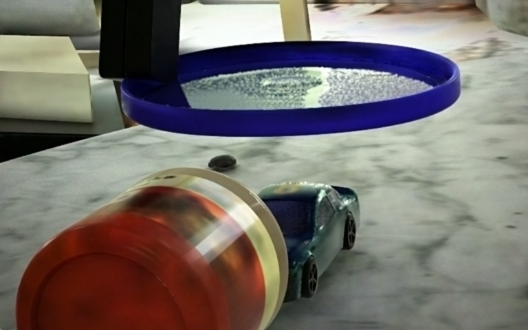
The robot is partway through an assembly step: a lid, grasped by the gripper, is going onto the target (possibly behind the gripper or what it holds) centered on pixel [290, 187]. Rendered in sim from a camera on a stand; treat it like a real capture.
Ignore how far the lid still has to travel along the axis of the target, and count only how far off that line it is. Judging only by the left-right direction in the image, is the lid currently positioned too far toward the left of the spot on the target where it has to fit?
No

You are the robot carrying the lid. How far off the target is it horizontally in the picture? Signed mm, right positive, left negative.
+1.4 mm
